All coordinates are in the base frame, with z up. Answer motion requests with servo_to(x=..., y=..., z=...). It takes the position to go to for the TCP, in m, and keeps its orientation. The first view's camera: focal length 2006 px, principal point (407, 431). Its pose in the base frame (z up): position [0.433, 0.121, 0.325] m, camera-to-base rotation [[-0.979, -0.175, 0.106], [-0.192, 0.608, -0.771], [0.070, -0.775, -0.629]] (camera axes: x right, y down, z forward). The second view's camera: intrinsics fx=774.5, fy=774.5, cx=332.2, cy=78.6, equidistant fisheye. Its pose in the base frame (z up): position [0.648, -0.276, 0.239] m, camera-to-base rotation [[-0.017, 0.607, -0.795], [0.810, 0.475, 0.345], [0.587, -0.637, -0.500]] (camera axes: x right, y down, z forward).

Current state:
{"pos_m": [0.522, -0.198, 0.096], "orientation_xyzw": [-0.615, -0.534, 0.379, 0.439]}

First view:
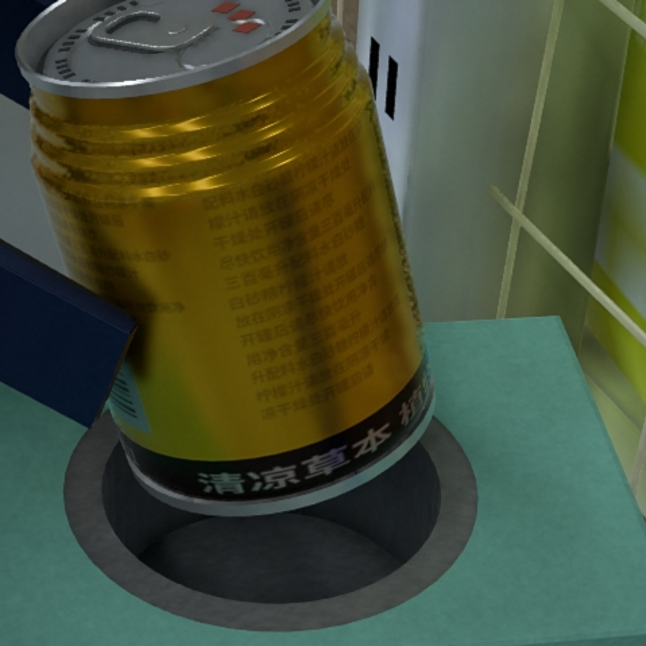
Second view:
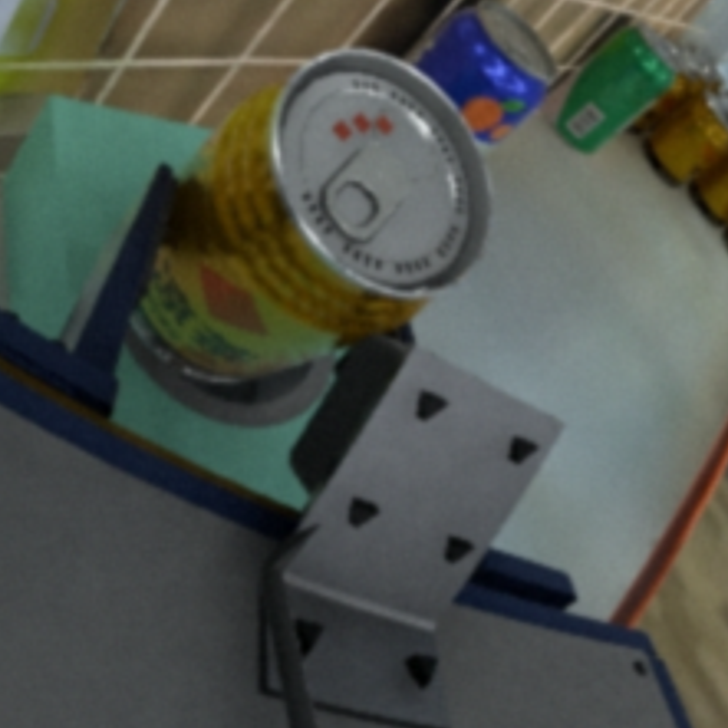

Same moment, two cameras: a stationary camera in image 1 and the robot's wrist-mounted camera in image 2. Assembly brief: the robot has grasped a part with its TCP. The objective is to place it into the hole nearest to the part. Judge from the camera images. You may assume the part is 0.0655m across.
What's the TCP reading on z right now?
0.096
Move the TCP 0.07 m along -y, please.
servo_to(x=0.522, y=-0.268, z=0.096)
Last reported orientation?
[-0.615, -0.534, 0.379, 0.439]
